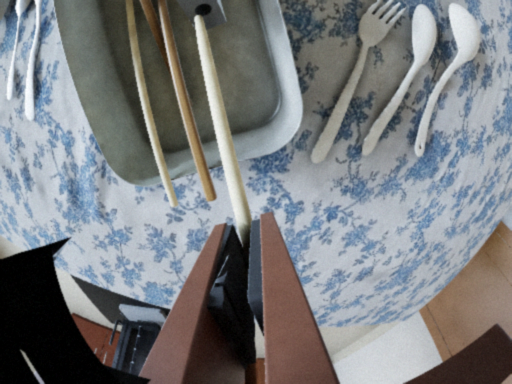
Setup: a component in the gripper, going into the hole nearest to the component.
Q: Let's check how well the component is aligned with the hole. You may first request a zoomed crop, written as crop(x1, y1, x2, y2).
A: crop(140, 0, 240, 100)
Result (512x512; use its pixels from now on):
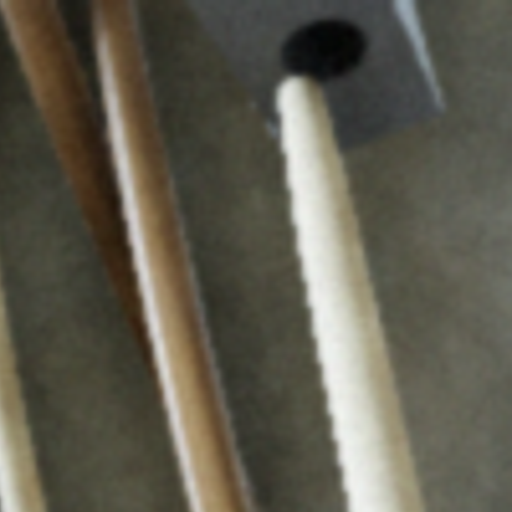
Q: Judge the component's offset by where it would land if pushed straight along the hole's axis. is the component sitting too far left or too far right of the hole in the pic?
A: too far left
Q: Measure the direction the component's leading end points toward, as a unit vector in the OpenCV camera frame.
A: [-0.24, -0.97, 0.04]
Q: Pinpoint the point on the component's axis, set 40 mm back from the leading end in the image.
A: (365, 410)
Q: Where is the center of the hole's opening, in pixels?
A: (323, 50)
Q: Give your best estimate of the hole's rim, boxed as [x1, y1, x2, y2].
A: [280, 19, 367, 81]
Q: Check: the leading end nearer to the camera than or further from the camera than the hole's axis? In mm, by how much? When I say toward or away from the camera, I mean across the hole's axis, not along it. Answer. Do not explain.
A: Further, 3.1 mm
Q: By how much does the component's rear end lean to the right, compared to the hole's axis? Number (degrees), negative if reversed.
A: 0
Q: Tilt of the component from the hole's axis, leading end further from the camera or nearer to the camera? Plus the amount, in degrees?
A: 0°
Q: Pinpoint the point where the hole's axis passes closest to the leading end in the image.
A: (325, 57)
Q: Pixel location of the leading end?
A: (298, 86)
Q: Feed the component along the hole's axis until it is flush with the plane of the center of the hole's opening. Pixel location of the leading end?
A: (297, 80)
